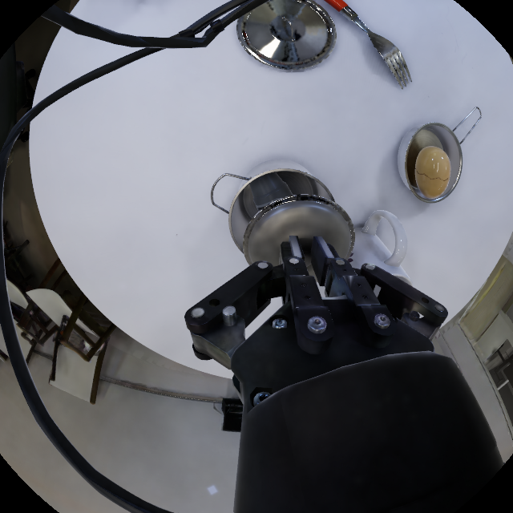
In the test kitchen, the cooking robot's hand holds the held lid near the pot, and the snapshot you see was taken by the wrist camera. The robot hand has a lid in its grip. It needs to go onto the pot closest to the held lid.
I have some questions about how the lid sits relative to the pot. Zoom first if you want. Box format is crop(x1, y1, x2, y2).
crop(170, 130, 410, 370)
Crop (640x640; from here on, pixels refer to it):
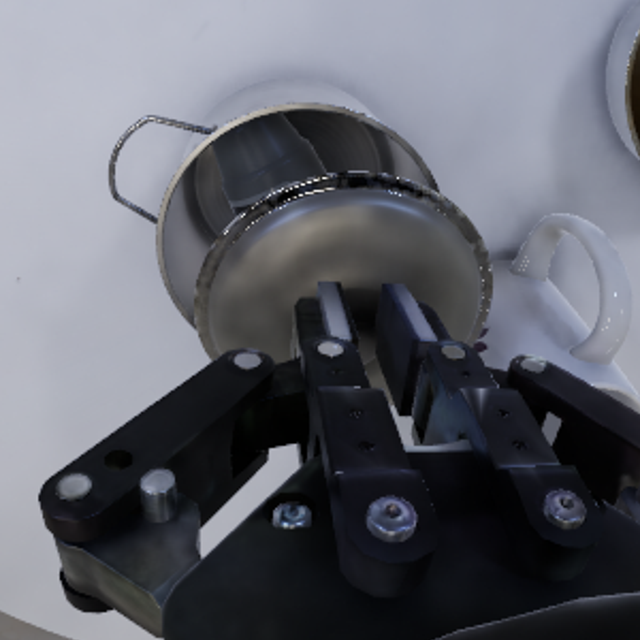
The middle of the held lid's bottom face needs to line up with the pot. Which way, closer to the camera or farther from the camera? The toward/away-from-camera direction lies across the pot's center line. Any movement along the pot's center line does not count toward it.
closer
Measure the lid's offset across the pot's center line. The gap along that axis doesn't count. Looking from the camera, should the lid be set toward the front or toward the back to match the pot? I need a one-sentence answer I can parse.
It should be set toward the front.
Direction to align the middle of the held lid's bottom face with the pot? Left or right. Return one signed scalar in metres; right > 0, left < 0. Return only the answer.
-0.0084
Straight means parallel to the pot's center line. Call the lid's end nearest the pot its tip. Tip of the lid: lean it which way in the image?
Left
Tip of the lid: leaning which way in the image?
Right
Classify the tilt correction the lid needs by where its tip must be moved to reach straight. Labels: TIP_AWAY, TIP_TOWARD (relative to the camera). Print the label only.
TIP_AWAY
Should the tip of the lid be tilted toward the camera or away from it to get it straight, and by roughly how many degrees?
Away from the camera, 6°
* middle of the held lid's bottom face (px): (347, 311)
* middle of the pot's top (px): (304, 249)
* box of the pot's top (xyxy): [157, 104, 447, 369]
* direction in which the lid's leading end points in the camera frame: [0.03, -0.64, 0.76]
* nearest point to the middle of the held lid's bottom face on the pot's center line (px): (308, 268)
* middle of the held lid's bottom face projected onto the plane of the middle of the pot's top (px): (341, 291)
